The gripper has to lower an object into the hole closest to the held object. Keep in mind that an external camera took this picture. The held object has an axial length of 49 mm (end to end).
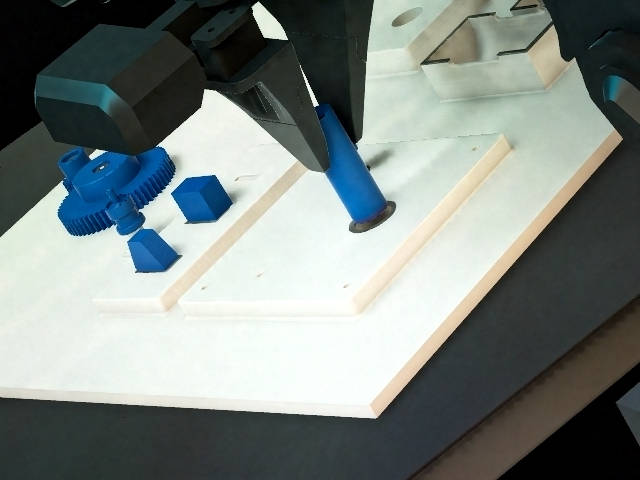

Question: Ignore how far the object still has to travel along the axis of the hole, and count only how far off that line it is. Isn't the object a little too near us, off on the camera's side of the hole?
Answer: No
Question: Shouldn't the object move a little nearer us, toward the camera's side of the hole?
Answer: Yes
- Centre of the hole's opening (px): x=372, y=216
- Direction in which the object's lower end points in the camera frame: [0.48, 0.79, 0.38]
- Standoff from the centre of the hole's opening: 0.2 mm
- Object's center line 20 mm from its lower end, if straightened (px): x=347, y=173
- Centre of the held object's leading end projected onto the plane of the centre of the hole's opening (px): x=371, y=213
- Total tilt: 0°
